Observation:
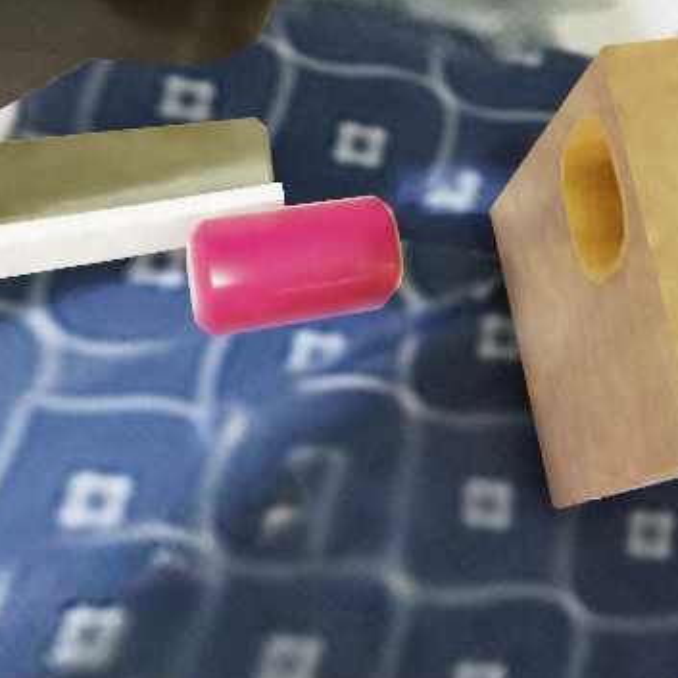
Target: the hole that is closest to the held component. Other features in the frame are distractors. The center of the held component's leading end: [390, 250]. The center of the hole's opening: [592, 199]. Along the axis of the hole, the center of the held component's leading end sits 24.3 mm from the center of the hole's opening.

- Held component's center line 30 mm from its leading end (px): [85, 292]
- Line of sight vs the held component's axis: 78 degrees
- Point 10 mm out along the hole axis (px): [510, 212]
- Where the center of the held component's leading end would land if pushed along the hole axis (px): [600, 216]

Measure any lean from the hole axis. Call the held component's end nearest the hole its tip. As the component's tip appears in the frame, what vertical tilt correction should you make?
Tip tilted up

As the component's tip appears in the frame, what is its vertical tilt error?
Tip tilted down

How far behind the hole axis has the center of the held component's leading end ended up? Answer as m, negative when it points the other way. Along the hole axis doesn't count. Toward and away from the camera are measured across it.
-0.0018

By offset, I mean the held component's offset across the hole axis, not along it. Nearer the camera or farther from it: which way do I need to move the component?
Farther from it.
